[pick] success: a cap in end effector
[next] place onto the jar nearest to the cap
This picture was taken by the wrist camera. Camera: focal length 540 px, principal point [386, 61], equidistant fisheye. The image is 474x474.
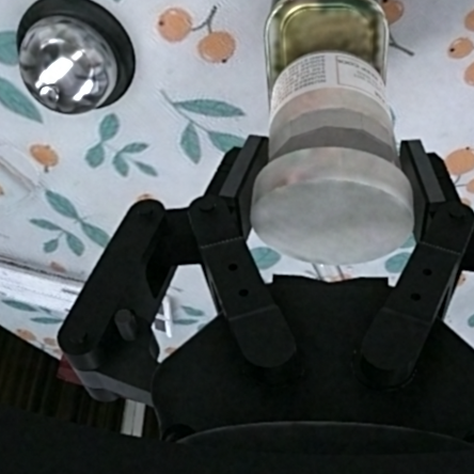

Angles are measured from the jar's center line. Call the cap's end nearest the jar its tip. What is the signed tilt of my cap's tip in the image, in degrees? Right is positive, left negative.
4°
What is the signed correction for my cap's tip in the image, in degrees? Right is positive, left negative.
-4°
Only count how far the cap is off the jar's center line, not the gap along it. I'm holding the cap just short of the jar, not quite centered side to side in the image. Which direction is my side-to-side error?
Leftward.
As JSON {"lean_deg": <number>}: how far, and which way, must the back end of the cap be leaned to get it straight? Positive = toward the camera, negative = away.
{"lean_deg": 8}
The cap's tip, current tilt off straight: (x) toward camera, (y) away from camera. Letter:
x
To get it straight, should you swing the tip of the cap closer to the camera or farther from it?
farther
